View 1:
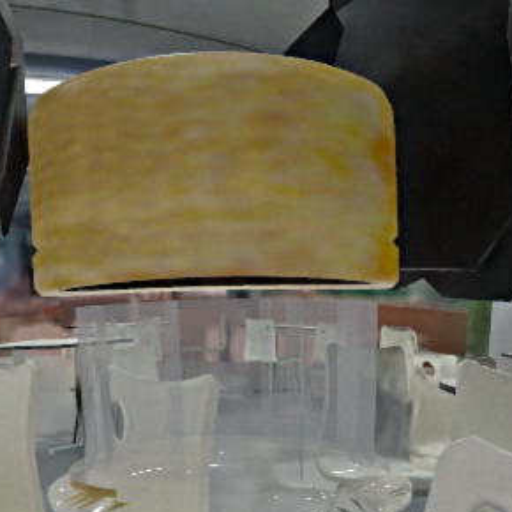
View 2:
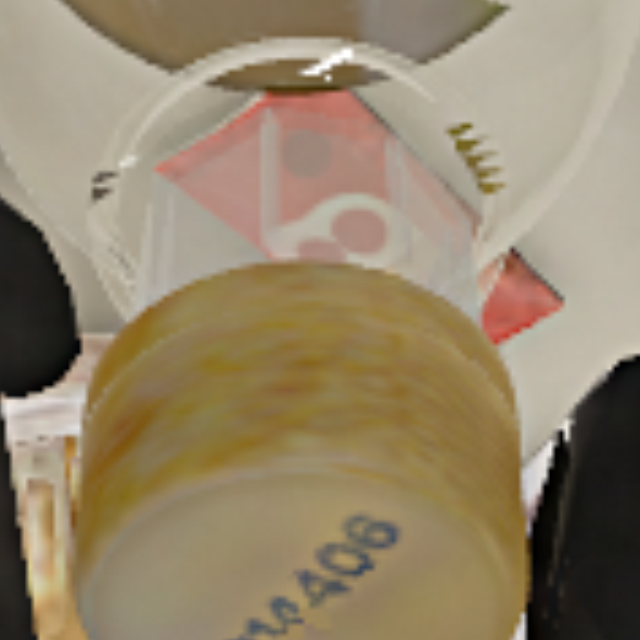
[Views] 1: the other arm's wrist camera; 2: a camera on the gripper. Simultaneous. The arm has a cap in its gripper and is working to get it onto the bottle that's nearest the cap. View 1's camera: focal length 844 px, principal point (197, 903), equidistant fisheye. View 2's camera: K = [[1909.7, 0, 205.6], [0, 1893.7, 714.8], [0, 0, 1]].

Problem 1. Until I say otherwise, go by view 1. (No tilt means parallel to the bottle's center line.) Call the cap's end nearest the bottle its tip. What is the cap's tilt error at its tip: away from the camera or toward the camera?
The tip is off by 1.6° toward the camera.

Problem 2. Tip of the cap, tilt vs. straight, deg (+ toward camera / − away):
1.6°

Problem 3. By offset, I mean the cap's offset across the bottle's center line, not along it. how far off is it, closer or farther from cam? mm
farther, 3 mm
